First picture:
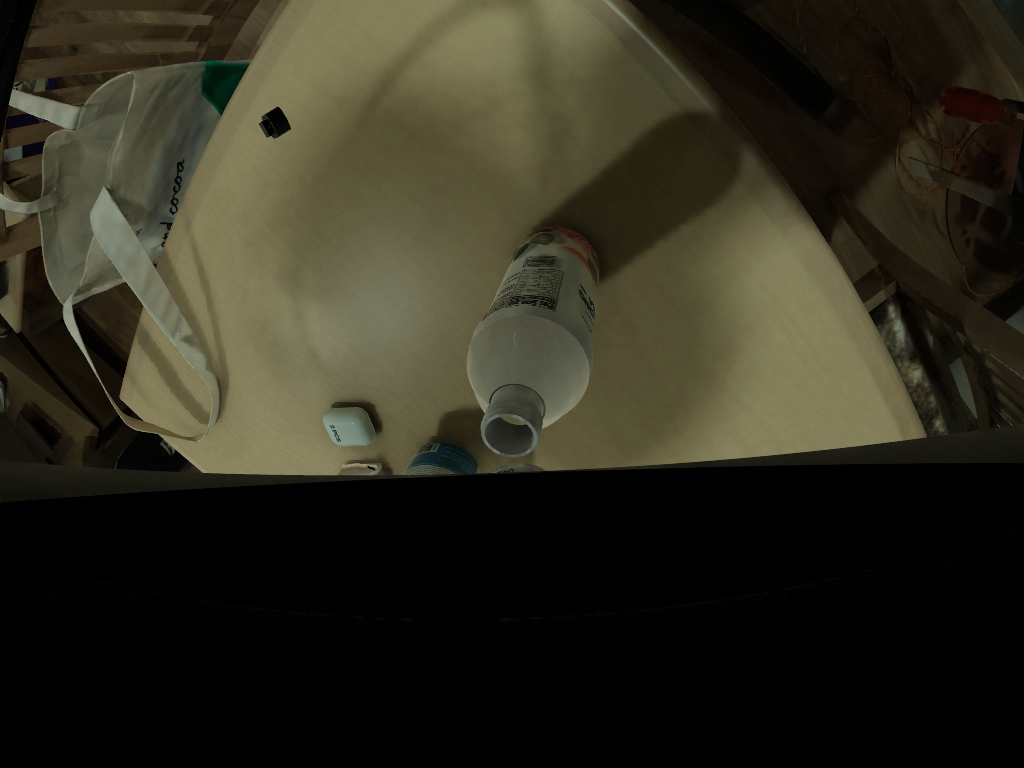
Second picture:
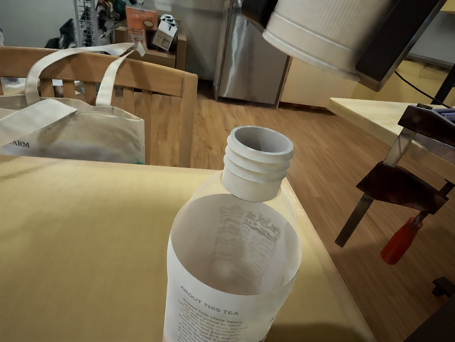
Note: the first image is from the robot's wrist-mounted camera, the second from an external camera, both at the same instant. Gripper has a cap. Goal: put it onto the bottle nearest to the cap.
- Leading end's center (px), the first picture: (518, 493)
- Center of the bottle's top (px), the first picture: (509, 436)
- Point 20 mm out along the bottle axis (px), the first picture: (500, 467)
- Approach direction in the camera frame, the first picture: [0.17, -0.56, 0.81]
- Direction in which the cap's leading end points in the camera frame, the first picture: [-0.02, -0.54, 0.84]
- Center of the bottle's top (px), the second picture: (261, 138)
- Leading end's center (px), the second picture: (310, 56)
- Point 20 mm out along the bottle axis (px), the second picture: (275, 87)
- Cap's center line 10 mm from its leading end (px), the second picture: (329, 21)
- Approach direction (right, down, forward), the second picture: [-0.16, 0.83, 0.53]
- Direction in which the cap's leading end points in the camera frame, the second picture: [-0.33, 0.74, 0.58]
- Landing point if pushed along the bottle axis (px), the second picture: (281, 149)
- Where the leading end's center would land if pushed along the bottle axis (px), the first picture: (530, 440)
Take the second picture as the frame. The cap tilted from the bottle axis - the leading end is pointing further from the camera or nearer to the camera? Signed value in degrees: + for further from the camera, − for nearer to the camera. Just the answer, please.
2
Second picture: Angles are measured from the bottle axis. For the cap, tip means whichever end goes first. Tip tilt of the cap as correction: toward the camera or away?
As correction, the tip should be tilted 2° toward the camera.
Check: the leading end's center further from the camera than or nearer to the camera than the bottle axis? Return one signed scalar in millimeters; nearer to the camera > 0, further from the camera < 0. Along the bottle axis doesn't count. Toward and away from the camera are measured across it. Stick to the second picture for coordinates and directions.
5.0
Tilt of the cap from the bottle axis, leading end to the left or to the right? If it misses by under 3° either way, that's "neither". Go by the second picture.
Left
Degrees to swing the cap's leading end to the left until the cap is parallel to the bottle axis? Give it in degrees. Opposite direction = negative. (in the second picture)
-11
